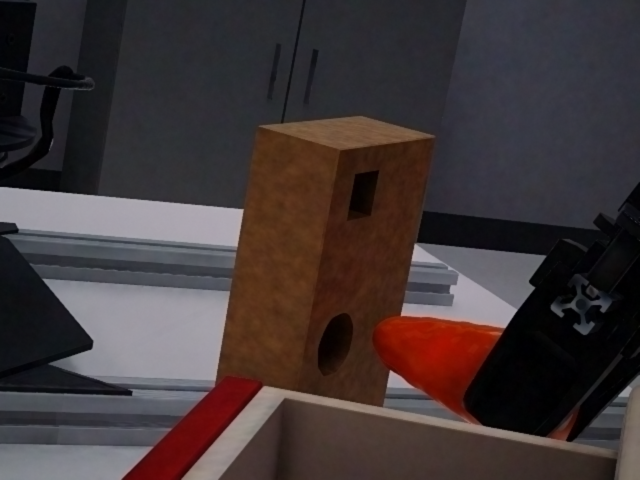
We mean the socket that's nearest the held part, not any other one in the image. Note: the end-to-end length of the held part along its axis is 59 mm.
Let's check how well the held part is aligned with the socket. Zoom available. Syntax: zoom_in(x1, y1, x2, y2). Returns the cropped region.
zoom_in(270, 240, 500, 470)
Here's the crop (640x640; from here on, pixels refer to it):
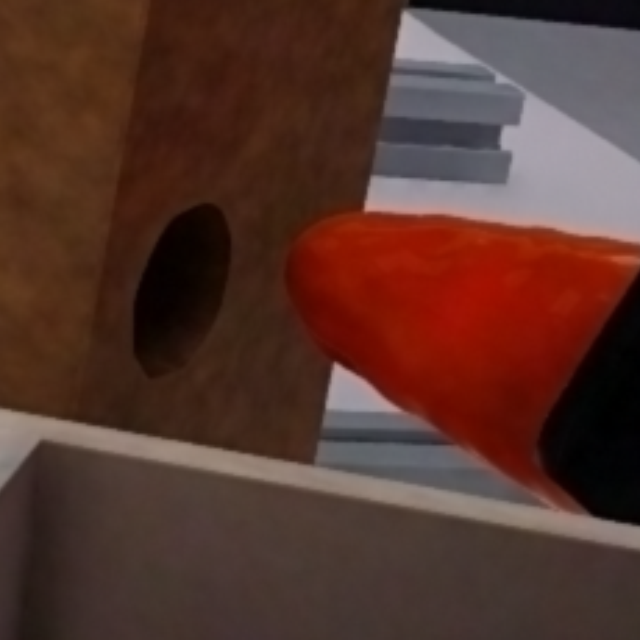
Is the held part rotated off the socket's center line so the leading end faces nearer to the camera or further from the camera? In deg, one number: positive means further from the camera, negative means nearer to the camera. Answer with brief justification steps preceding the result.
If it were straight, the held part would be seen about 65° from end-on
It's seen about 66° from end-on
Its rear end leans 66 - 65 = 1° further from the camera, so its leading end points nearer to the camera
Final answer: -1
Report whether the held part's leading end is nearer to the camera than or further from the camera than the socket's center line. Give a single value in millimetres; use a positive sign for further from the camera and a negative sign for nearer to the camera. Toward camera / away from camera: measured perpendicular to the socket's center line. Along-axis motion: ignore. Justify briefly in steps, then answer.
Leading end at (293, 257), socket at (182, 288)
Gap along the axis ≈ 8.1 mm
Pushed straight in, it lands at (225, 234)
Its miss has a component of 21.7 px further from the camera
Scale that way ≈ 4.36 px/mm
Offset = 21.7 / 4.36 = 5.0 mm
Final answer: 5.0
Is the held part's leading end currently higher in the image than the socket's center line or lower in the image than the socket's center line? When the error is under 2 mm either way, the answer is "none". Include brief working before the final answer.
Leading end at (293, 257), socket at (182, 288)
Gap along the axis ≈ 8.1 mm
Pushed straight in, it lands at (225, 234)
Its miss has a component of 66.1 px toward the top of the picture
Scale that way ≈ 9.82 px/mm
Offset = 66.1 / 9.82 = 6.7 mm
Final answer: higher
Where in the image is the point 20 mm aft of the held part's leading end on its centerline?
(466, 322)
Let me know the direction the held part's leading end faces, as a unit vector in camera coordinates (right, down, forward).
[-0.84, -0.29, 0.46]
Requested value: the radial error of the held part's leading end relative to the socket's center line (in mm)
8.4
